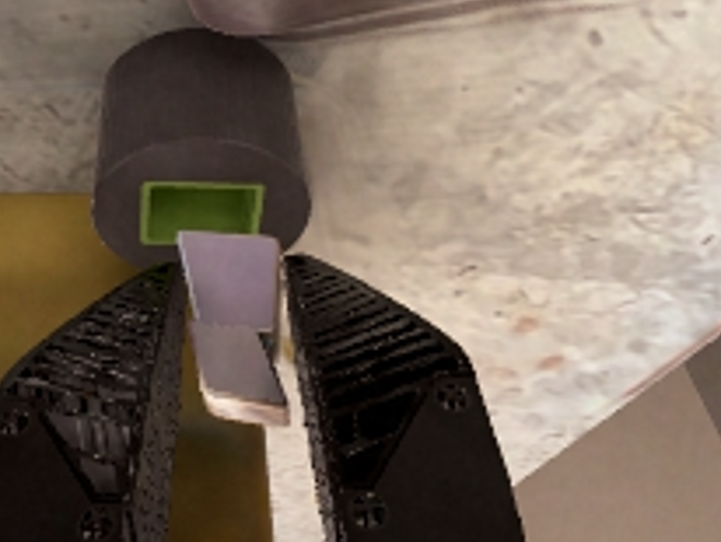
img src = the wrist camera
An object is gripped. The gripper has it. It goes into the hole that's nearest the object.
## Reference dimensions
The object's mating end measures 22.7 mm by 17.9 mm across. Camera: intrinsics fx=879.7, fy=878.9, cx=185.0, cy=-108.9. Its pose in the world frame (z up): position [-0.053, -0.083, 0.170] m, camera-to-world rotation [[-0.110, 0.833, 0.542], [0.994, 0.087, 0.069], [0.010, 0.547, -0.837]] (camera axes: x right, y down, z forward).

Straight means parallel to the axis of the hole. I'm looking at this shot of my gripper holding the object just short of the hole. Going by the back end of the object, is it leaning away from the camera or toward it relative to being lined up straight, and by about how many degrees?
Away from the camera, 9°
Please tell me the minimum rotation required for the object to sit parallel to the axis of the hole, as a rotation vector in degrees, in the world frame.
[-7, -10, 0]
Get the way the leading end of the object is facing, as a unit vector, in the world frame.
[-0.18, 0.12, -0.98]
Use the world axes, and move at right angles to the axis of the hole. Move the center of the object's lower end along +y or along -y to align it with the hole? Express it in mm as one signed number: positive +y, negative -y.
-5.6
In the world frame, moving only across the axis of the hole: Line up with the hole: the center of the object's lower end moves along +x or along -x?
+x
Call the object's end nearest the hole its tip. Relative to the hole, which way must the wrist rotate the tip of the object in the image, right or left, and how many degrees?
Left, 8 degrees
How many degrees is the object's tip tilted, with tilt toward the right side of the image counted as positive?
8°
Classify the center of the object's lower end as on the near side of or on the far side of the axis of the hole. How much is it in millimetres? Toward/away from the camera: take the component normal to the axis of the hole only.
near side, 5.2 mm
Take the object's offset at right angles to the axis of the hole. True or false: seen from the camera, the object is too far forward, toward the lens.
True
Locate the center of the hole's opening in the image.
[201, 214]
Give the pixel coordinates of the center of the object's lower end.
[231, 250]
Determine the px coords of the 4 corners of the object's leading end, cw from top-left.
[177, 227], [279, 234], [282, 273], [186, 265]
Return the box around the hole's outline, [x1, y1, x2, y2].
[147, 186, 257, 242]
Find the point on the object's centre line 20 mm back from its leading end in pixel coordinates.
[222, 345]
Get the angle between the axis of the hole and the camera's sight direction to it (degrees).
53°
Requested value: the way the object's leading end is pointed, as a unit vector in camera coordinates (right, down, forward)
[0.13, -0.67, 0.73]
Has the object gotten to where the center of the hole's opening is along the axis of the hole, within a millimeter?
no
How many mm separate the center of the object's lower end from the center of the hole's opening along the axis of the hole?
13.5 mm
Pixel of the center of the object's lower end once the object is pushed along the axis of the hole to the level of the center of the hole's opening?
[227, 199]
